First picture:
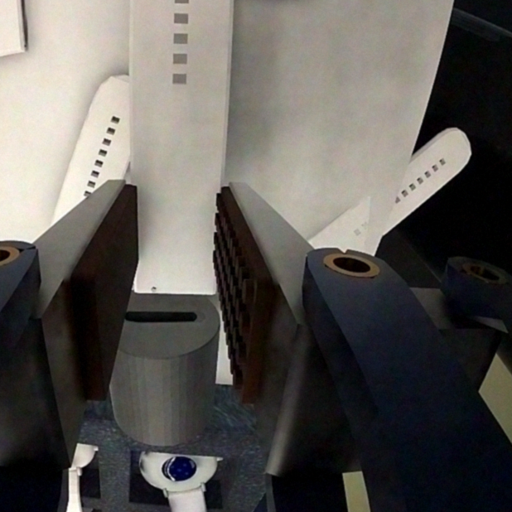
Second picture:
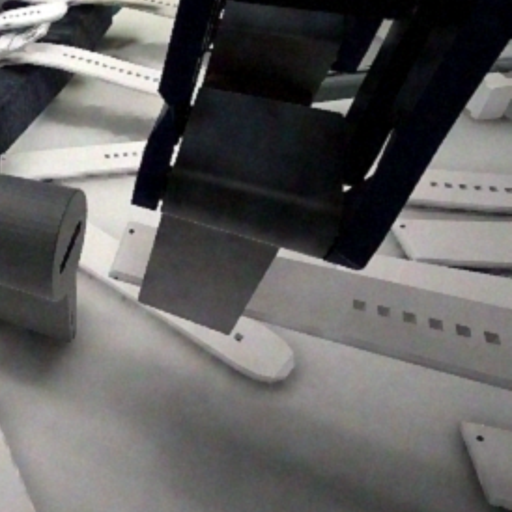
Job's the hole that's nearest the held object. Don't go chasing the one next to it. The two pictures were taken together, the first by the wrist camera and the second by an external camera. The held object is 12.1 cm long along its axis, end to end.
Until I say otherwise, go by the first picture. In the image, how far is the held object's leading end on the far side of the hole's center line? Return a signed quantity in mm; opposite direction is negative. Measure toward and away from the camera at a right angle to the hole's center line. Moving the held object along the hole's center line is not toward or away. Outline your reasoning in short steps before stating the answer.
The first picture: leading end at (175, 292), hole at (160, 317)
The second picture: leading end at (118, 248), hole at (71, 245)
Let g be the gap along the axis, d the offset away from the first picture's camera, and s the offset to the right in the first picture
s ≈ 4.3 mm
In the first picture it looks 6.6 mm out along the axis: 0.8 g + 0.6 d - 0.01 s = 6.6
In the second picture it looks -2.6 mm across the axis (down is positive): 0.61 d + 0.79 s = -2.6
Solving: g = 15.7 mm, d = -9.8 mm
Answer: -9.8

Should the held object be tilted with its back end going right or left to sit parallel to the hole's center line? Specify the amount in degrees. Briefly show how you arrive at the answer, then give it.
Leading end at (175, 292)
50 mm back along its center line: (179, 100)
If it were straight, that would be at (175, 100)
The difference has a component of 3.5 px right
At about 4.61 px/mm, that's 3.5 / 4.61 = 0.8 mm
Its back end leans asin(0.8 / 50) = 1° that way, so its leading end points left
Answer: 1° left

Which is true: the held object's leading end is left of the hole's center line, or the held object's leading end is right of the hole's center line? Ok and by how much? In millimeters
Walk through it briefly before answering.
Leading end at (175, 292), hole at (160, 317)
Gap along the axis ≈ 15.8 mm
Pushed straight in, it lands at (175, 337)
Its miss has a component of 14.4 px right
Scale that way ≈ 3.33 px/mm
Offset = 14.4 / 3.33 = 4.3 mm
Answer: 4.3 mm right

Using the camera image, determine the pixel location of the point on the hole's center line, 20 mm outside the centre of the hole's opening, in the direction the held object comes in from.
(158, 260)

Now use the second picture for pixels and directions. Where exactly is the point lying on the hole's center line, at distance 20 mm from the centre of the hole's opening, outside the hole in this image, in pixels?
(136, 261)

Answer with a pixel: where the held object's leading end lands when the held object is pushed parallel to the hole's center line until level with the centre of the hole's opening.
(65, 235)

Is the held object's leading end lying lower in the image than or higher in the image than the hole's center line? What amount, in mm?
2.7 mm higher

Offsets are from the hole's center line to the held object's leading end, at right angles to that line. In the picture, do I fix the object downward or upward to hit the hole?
Fix it downward in the picture.
